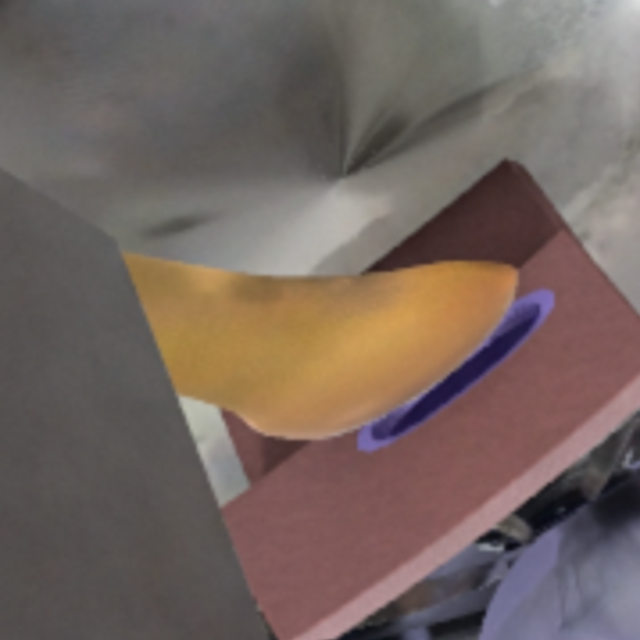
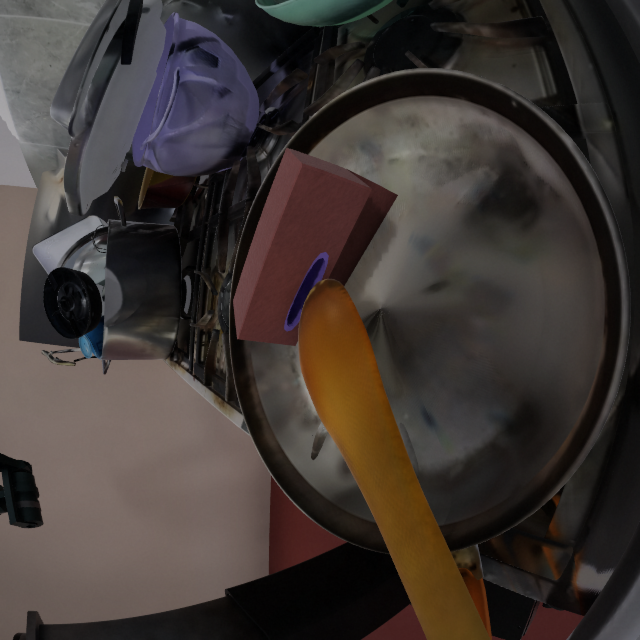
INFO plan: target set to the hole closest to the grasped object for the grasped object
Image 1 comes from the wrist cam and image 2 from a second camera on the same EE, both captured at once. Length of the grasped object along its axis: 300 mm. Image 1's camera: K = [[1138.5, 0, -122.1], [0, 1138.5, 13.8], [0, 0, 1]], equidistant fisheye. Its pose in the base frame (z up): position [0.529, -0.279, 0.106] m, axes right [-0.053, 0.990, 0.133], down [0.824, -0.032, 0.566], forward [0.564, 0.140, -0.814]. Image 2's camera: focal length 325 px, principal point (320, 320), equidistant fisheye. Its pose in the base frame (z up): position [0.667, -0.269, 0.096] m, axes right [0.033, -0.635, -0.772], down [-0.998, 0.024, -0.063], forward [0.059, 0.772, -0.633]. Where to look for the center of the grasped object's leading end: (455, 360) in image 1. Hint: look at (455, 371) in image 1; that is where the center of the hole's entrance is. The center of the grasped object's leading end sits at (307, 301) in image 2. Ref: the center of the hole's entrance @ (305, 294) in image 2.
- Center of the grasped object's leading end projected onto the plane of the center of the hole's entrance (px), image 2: (305, 297)

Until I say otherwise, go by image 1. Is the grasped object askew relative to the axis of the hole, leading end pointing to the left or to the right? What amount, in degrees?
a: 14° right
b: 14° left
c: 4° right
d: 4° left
c

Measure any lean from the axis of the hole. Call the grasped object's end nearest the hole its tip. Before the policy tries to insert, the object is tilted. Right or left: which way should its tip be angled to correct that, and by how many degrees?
Left, 4 degrees

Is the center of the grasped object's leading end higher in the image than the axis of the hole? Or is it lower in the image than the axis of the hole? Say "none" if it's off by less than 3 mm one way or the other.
none

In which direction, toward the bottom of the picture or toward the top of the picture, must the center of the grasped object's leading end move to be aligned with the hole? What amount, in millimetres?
1.5 mm down
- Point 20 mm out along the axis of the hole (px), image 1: (432, 355)
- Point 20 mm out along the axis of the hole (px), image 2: (315, 321)

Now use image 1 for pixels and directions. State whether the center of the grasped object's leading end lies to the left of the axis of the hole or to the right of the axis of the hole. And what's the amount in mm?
1.0 mm right

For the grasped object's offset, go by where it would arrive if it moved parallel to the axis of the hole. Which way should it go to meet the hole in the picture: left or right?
Left
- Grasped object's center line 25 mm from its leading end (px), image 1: (418, 357)
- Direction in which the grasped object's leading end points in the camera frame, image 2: [-0.25, -0.54, 0.81]
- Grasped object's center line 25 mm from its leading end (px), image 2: (320, 330)

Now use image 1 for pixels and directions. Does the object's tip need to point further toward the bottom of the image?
Yes

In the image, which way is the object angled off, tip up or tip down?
Tip up
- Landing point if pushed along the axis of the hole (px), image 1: (458, 363)
